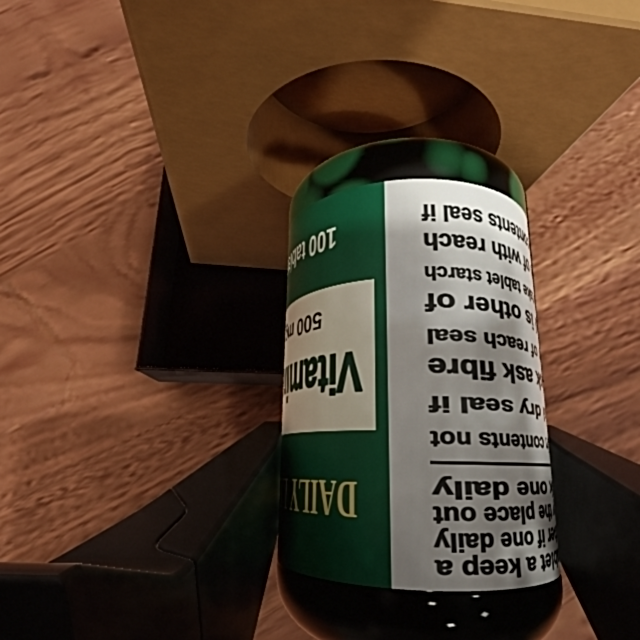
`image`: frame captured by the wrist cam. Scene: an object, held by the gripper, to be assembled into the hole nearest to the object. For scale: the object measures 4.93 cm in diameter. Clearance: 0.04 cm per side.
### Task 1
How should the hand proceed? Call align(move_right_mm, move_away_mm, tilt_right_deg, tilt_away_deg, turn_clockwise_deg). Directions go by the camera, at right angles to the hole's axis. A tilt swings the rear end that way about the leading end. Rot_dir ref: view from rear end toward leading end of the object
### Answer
align(-6.6, -11.0, -1, -1, 0)
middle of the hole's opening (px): [370, 153]
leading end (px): [402, 193]
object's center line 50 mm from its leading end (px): [409, 425]
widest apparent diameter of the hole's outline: 255 px
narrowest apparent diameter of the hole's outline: 152 px
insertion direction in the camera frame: [0.03, -0.96, 0.28]
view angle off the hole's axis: 56 degrees
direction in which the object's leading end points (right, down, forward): [0.02, -0.96, 0.27]
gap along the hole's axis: 3 mm
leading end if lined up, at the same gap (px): [370, 167]
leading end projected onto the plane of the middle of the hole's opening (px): [402, 180]
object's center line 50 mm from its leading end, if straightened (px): [406, 425]
